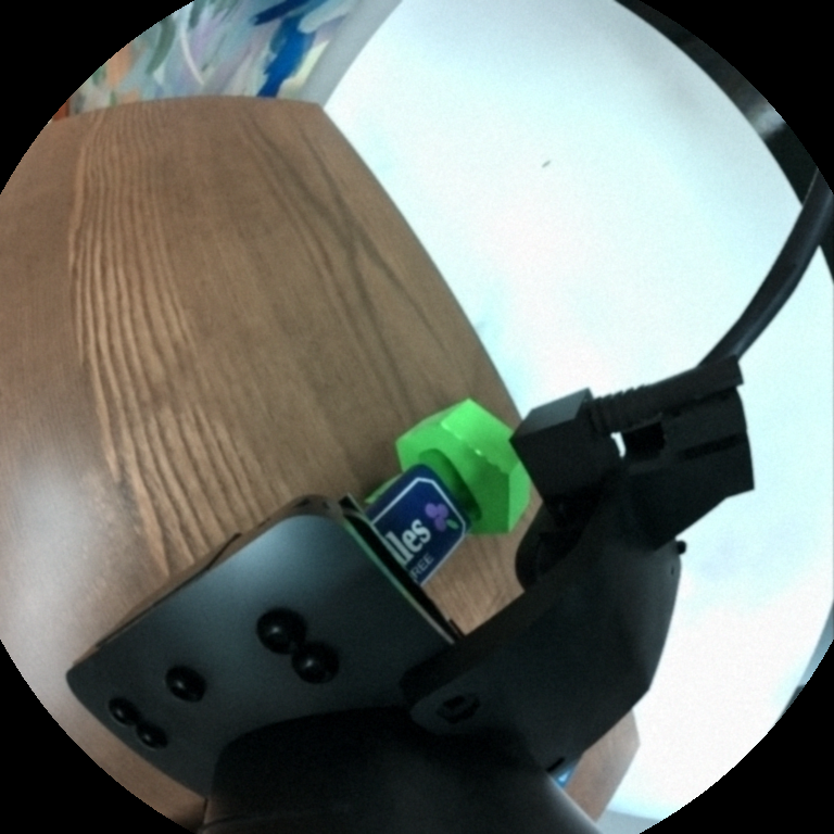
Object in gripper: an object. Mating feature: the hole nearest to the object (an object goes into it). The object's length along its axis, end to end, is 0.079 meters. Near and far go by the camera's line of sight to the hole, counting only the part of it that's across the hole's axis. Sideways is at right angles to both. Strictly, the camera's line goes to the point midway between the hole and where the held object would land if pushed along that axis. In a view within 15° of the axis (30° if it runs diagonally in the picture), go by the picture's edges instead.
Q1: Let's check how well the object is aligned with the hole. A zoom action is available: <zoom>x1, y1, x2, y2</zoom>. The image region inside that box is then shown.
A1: <zoom>350, 440, 520, 610</zoom>
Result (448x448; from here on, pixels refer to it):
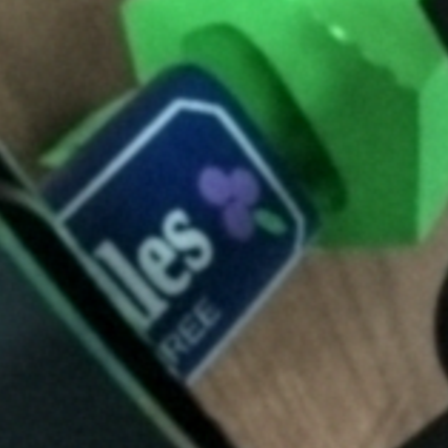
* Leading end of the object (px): (242, 150)
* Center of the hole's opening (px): (263, 125)
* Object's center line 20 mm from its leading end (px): (170, 228)
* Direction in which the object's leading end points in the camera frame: [0.64, -0.55, 0.54]
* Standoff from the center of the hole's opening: 3.4 mm
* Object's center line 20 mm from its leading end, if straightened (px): (173, 222)
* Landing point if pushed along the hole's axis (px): (253, 138)
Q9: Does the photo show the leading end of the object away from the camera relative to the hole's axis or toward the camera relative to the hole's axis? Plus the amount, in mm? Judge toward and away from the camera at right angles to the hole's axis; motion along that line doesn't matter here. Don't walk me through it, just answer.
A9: 5.1 mm away
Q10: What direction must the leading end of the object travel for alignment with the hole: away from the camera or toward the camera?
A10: Toward
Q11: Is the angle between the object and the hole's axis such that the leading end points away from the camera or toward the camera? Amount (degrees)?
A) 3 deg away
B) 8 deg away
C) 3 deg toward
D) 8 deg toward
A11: D
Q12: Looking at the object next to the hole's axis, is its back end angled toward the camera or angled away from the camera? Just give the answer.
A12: Away
